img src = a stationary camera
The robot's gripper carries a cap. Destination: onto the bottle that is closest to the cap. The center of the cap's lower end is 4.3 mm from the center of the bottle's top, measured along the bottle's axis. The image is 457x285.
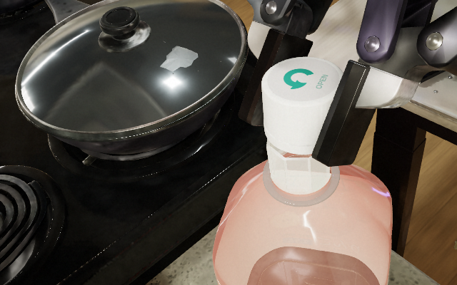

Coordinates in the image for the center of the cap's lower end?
(304, 126)
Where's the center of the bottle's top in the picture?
(298, 136)
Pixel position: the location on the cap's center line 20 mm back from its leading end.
(303, 85)
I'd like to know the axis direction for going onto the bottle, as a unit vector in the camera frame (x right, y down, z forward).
[0.15, 0.68, 0.72]
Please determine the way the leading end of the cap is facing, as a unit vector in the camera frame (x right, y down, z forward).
[0.12, 0.73, 0.68]
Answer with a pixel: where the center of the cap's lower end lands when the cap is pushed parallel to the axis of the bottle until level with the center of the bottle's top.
(304, 134)
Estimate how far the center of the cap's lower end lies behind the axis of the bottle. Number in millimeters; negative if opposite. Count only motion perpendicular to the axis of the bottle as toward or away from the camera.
1.3
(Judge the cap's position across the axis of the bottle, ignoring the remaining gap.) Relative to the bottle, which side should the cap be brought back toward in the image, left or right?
Left
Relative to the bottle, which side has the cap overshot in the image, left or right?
Right
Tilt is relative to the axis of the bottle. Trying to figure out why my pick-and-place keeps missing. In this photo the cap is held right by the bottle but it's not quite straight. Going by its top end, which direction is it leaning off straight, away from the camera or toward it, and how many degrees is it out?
Away from the camera, 4°
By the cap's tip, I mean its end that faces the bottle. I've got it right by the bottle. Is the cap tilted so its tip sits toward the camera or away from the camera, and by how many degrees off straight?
Tip toward the camera, 4°
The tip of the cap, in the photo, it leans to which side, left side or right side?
left
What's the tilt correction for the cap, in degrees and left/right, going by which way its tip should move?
2° right
